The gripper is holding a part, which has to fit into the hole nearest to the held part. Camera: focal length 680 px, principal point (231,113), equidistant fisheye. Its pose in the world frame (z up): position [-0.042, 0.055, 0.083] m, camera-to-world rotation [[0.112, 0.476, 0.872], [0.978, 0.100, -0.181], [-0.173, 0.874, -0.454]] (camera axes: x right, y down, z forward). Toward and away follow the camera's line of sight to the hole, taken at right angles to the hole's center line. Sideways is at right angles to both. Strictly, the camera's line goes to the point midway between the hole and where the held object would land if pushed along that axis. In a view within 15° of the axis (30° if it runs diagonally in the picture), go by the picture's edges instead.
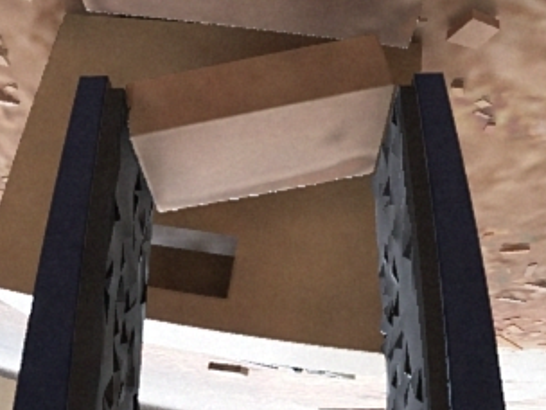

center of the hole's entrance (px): (135,252)
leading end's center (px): (263,171)
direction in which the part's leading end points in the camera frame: [0.12, 0.52, 0.85]
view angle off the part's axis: 27 degrees
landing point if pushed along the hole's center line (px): (272,226)
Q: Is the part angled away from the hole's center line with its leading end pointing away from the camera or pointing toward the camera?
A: toward
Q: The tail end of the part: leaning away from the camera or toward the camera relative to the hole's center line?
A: away
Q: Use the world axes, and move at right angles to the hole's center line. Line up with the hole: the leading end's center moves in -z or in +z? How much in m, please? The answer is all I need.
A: +z, 0.0087 m
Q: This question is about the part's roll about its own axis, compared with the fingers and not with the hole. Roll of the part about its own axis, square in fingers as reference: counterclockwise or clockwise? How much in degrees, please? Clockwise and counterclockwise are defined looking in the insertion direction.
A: counterclockwise, 10 degrees
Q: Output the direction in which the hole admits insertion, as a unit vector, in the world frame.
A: [1.00, 0.00, 0.00]
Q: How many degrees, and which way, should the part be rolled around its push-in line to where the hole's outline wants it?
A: 20° clockwise.
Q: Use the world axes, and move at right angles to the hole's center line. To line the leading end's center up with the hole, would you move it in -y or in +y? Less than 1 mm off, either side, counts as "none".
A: -y
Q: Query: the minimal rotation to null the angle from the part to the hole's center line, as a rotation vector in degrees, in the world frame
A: [0, 3, -1]
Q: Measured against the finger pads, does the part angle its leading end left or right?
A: right
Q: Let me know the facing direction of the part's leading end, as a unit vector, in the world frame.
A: [1.00, 0.02, 0.05]
